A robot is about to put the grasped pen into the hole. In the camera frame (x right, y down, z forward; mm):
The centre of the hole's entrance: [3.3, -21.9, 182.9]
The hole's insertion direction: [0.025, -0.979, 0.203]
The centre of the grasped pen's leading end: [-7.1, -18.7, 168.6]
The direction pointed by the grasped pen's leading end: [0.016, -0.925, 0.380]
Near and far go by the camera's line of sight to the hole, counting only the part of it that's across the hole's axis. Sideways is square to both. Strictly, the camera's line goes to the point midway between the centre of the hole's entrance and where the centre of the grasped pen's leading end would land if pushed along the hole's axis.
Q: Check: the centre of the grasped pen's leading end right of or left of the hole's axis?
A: left
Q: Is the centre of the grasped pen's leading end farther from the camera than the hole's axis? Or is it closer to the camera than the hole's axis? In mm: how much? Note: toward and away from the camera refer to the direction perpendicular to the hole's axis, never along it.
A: closer, 13.1 mm
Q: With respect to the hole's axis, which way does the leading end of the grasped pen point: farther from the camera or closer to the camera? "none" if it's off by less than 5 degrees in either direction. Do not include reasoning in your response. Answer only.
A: farther
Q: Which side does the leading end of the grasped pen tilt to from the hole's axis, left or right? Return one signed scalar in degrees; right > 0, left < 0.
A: -0.2
